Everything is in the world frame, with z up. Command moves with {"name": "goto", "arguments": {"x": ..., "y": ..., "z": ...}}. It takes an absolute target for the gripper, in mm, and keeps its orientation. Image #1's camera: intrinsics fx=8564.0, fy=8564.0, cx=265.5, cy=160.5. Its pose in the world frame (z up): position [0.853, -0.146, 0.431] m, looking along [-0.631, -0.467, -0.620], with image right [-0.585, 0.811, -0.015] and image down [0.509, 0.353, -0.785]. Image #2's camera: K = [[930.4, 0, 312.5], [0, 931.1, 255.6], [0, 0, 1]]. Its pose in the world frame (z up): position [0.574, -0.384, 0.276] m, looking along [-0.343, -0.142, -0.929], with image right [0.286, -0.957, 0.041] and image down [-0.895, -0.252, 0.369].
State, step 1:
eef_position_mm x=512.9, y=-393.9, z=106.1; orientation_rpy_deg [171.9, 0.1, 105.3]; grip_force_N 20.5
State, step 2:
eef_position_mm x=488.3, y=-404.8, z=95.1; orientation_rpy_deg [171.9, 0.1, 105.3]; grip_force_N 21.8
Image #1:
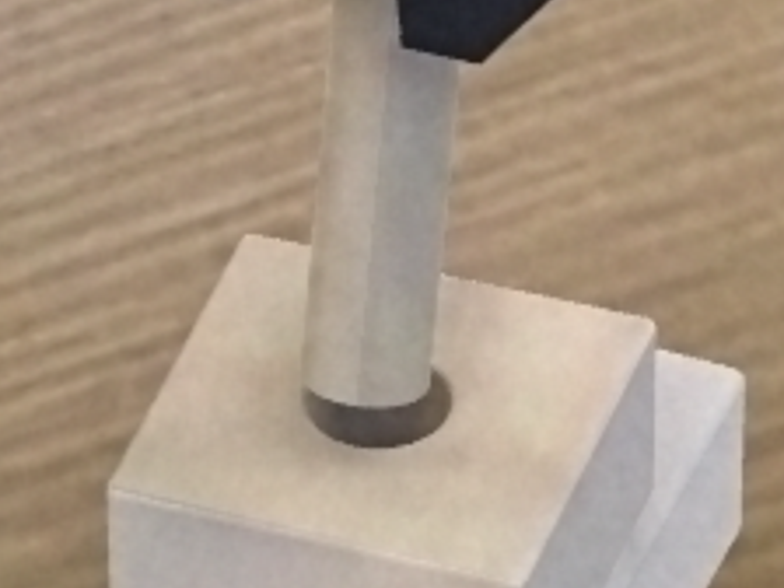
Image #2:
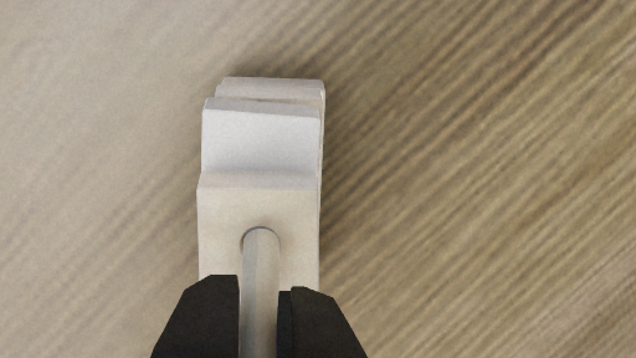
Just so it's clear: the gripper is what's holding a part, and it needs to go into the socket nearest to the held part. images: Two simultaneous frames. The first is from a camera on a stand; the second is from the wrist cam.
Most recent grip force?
21.8 N
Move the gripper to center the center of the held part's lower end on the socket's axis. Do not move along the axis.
{"name": "goto", "arguments": {"x": 486.7, "y": -404.9, "z": 95.1}}
